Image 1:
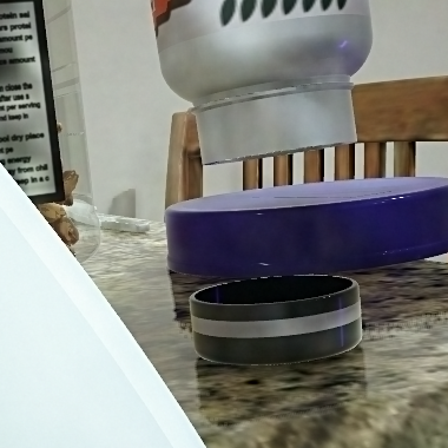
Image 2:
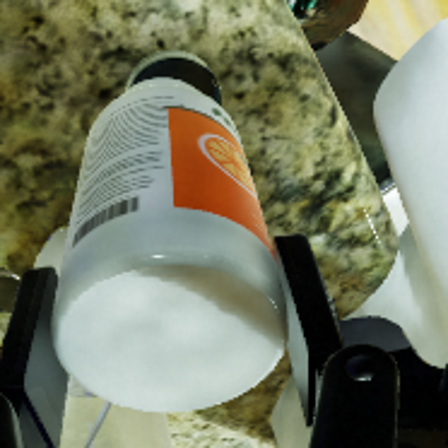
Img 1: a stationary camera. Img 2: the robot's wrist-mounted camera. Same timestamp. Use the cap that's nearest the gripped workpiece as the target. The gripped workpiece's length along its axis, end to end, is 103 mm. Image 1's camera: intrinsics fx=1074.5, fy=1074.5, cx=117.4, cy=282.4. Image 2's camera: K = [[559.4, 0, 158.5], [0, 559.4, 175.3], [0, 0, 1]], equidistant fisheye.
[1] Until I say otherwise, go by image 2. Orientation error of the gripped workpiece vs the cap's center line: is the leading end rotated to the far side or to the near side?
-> near side

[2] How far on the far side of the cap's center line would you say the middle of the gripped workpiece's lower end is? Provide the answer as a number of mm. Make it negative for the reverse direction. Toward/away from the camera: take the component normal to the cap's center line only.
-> -5.2

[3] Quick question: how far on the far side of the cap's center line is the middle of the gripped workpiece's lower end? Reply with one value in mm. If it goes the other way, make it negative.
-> -5.2
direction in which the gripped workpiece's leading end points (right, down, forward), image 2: [-0.01, -0.51, 0.86]
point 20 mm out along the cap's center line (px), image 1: (265, 205)
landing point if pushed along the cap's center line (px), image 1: (290, 282)
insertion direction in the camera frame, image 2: [-0.08, -0.46, 0.88]
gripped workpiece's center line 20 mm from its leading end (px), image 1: (267, 69)

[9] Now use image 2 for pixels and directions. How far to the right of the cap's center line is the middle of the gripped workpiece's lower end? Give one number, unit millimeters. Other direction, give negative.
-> -6.7

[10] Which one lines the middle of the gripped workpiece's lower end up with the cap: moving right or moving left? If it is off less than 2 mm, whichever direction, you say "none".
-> right
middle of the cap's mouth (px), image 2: (174, 104)

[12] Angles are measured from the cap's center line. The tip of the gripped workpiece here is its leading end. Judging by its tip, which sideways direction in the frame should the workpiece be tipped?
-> Left

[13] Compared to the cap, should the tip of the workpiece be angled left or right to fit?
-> Left.
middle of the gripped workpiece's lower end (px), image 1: (279, 153)
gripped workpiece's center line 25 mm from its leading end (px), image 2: (163, 160)
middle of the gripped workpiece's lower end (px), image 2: (162, 126)
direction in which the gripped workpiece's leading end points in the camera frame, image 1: [0.15, 0.99, 0.07]
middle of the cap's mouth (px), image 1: (272, 289)
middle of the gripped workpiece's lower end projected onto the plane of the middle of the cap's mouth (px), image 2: (155, 96)
